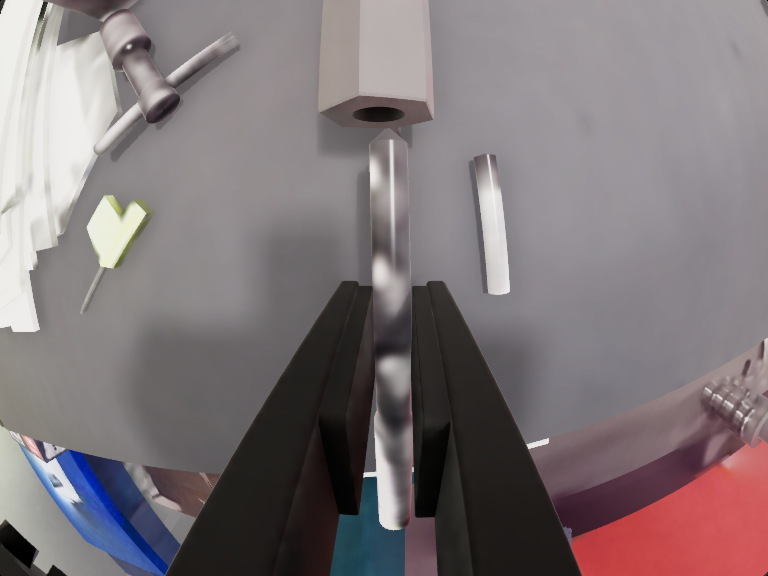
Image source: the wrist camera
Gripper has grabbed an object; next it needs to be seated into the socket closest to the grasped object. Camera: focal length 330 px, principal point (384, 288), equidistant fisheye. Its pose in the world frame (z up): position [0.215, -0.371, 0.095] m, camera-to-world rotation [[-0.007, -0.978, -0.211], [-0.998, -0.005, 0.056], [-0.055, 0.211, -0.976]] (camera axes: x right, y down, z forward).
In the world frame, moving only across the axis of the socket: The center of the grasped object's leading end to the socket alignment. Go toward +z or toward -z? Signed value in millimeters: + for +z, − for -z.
-1.5

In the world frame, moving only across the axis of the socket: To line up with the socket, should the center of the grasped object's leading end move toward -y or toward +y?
+y

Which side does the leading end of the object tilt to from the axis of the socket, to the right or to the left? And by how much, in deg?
0.9 degrees left

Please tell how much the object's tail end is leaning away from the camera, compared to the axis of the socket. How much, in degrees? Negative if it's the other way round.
-0.1

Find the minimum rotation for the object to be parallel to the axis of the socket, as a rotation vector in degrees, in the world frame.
[0, 0, -1]

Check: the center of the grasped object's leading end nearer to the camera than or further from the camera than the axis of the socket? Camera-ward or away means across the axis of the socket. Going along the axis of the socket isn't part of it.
nearer

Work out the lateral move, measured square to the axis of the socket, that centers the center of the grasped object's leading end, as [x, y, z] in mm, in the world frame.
[0.0, 2.1, -1.5]

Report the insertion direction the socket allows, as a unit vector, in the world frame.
[1.00, 0.00, 0.00]
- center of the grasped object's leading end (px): (387, 128)
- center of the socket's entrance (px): (378, 114)
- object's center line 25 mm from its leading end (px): (390, 244)
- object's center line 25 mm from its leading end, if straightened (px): (388, 244)
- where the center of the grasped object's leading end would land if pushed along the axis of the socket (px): (387, 112)
